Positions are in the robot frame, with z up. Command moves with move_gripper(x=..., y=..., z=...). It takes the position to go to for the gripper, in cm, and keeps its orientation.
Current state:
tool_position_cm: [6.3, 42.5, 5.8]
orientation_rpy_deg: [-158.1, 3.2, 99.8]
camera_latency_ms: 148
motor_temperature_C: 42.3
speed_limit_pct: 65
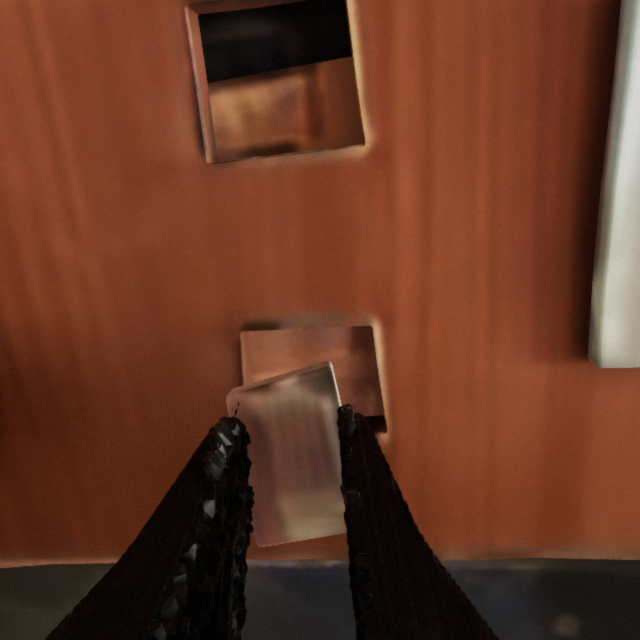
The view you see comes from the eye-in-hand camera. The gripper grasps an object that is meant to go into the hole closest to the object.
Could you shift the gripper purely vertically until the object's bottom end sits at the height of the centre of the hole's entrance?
move_gripper(x=6.3, y=42.5, z=3.0)

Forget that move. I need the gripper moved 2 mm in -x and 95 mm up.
move_gripper(x=6.1, y=42.5, z=15.3)
